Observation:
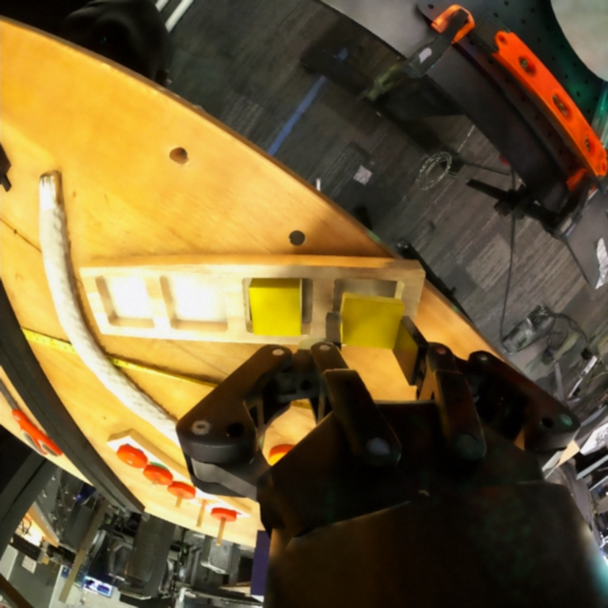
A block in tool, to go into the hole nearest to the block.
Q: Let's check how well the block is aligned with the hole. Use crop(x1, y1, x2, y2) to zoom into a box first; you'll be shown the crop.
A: crop(290, 240, 410, 360)
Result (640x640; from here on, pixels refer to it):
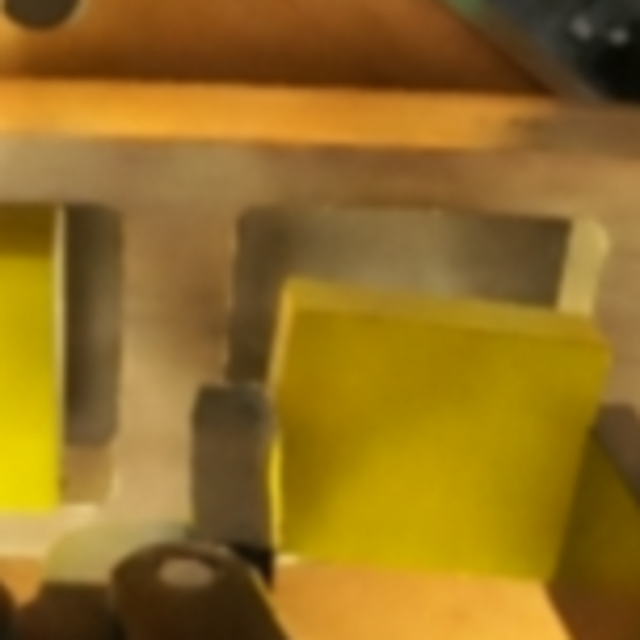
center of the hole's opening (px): (405, 369)
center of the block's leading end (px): (414, 413)
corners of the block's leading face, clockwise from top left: (280, 275), (587, 312), (536, 540), (243, 510)
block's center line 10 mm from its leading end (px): (429, 451)
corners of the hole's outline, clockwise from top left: (236, 202), (610, 217), (549, 513), (212, 508)
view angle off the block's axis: 24°
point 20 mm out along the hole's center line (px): (434, 478)
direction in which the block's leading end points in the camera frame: [0.04, -0.34, 0.94]
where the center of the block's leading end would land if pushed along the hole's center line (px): (402, 367)
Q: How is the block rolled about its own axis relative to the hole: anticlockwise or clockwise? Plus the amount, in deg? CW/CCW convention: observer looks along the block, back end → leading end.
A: clockwise, 5°
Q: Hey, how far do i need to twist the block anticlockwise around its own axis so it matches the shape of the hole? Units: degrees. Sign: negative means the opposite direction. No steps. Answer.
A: 5
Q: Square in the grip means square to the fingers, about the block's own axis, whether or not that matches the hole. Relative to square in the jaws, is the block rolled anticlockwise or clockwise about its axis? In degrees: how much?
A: clockwise, 4°
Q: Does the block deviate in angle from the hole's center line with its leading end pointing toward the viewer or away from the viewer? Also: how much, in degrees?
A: away, 11°
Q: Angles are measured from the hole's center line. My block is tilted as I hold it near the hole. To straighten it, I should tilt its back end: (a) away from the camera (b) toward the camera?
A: a
